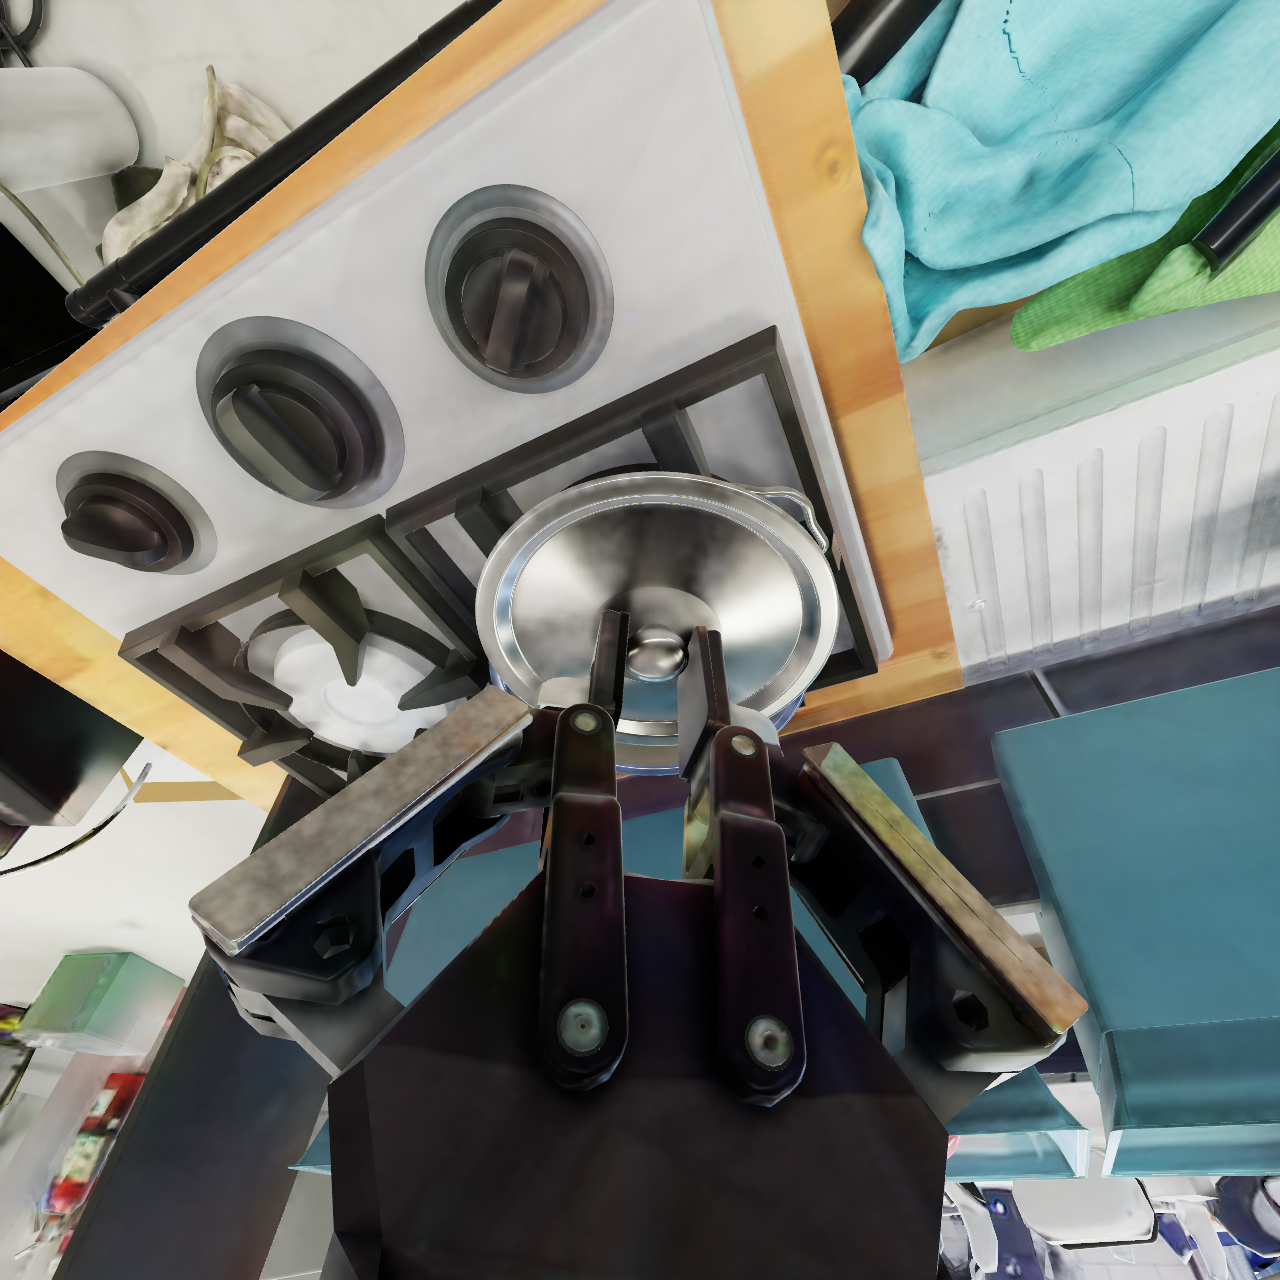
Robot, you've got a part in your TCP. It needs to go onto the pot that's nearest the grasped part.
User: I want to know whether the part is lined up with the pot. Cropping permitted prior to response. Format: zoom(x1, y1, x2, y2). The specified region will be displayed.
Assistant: zoom(430, 90, 1100, 760)
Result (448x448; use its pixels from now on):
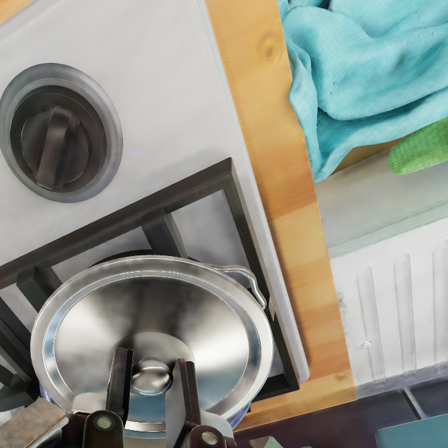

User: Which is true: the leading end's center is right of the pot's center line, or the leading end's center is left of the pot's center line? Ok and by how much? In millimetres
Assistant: 1.7 mm right

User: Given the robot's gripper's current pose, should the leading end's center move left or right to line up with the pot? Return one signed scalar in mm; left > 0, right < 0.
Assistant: 1.7

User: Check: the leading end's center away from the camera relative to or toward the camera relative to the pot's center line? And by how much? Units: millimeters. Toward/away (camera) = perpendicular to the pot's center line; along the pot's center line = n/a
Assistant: 23.9 mm toward

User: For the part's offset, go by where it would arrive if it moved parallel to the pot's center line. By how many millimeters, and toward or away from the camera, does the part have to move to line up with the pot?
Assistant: 23.9 mm away from the camera.

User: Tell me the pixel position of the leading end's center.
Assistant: (150, 359)

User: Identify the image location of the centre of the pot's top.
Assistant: (146, 396)

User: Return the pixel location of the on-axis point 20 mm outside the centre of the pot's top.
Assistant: (145, 431)

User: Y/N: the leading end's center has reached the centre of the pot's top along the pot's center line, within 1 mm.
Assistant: Yes

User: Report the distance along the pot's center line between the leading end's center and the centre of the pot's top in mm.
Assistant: 0.8 mm

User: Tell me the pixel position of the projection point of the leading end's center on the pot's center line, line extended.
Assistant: (146, 398)

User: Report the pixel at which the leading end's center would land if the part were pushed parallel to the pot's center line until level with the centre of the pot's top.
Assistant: (151, 358)
